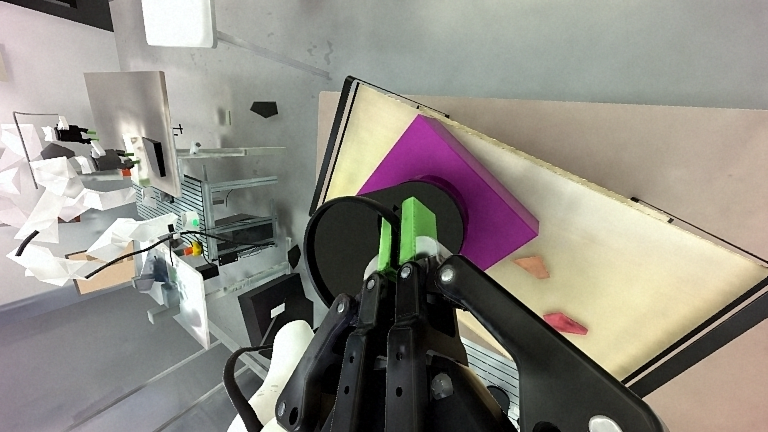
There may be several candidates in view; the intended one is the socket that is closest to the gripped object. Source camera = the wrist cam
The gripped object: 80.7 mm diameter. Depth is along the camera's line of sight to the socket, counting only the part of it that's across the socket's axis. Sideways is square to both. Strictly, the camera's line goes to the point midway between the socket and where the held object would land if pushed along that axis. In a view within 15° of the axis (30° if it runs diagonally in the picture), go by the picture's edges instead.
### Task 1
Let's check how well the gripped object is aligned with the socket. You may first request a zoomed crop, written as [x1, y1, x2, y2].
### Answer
[300, 100, 550, 350]
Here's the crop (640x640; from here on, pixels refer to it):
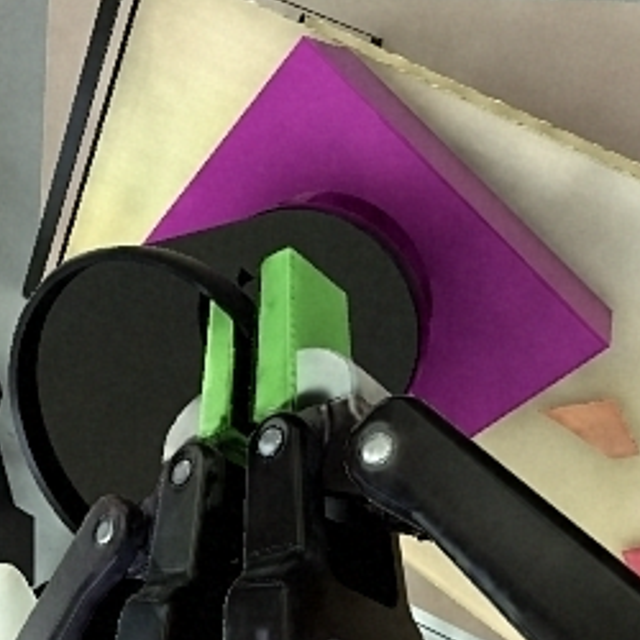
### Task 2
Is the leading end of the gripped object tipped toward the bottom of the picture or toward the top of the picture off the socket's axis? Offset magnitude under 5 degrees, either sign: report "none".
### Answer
none
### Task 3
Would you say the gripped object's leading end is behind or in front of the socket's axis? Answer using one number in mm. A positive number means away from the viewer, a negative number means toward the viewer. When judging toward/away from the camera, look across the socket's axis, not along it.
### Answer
-5
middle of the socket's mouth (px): (323,298)
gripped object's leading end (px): (309,320)
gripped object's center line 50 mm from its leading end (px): (239,363)
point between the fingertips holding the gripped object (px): (282,294)
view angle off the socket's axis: 25 degrees
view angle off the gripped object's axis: 27 degrees
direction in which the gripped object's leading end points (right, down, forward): [0.51, -0.21, 0.83]
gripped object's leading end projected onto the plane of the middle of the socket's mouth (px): (341,302)
